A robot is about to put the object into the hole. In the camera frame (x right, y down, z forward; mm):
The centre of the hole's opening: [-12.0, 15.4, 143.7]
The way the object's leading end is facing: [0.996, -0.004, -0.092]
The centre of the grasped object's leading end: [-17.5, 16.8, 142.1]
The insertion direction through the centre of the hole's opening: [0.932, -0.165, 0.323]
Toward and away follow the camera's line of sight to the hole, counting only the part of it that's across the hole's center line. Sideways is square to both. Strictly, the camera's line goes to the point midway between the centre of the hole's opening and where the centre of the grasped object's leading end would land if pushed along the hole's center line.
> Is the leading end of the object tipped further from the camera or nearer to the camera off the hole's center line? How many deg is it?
nearer, 23.2°
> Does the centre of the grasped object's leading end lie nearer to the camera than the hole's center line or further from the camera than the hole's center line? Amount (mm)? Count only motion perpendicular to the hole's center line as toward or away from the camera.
further, 0.3 mm
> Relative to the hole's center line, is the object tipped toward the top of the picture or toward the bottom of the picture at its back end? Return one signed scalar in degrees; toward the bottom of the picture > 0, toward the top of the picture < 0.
-12.0
